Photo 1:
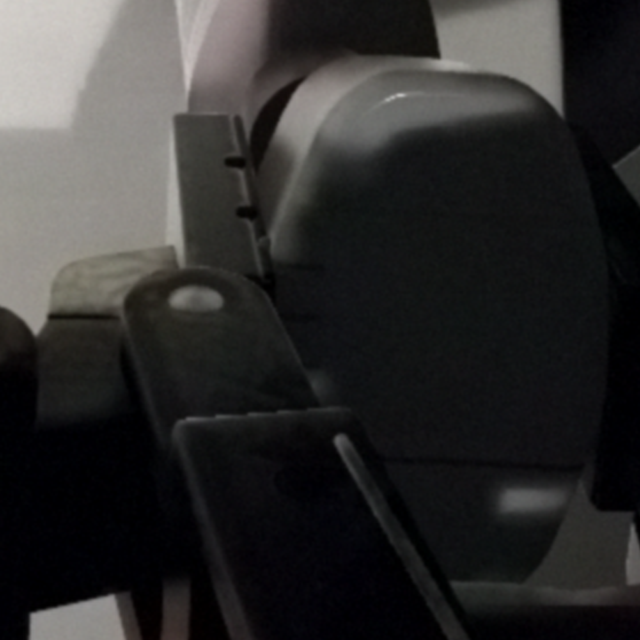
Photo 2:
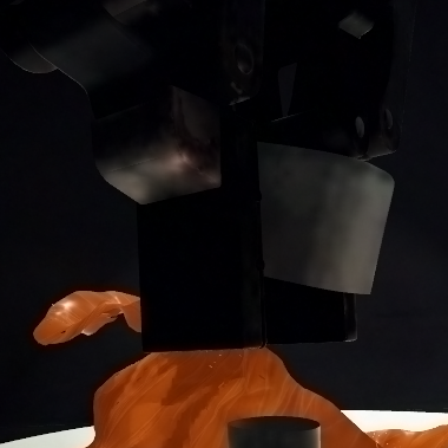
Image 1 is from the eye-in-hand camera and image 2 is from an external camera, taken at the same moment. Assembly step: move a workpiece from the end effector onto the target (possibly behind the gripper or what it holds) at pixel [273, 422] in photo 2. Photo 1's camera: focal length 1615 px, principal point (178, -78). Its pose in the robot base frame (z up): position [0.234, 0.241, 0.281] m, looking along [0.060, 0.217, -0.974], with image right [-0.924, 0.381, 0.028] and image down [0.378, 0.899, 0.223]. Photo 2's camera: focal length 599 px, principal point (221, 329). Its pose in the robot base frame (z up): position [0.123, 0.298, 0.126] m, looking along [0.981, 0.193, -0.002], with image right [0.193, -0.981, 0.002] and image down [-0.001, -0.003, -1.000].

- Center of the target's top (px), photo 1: (327, 147)
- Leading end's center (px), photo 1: (391, 288)
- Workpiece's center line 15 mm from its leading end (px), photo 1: (423, 324)
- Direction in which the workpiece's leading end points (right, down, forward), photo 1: [-0.06, 0.01, 1.00]
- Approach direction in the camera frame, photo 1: [-0.03, -0.22, 0.97]
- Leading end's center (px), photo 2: (251, 269)
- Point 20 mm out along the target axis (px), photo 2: (273, 319)
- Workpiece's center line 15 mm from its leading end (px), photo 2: (266, 191)
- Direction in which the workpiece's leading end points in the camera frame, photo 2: [-0.18, 0.97, 0.16]
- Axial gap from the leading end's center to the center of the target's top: 29.4 mm
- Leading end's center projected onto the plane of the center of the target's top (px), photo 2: (251, 422)
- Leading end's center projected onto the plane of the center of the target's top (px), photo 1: (351, 174)
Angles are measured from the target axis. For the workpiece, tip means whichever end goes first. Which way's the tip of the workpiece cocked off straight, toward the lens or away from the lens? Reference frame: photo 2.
Away
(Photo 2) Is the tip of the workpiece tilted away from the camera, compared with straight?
Yes
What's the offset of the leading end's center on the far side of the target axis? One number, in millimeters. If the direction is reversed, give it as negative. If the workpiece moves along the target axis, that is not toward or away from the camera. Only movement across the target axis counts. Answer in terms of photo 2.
-0.8
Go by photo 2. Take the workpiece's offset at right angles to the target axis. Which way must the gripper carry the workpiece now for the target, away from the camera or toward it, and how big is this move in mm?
Away from the camera, 0.8 mm.
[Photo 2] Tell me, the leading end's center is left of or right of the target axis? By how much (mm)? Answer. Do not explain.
Left, 4.3 mm
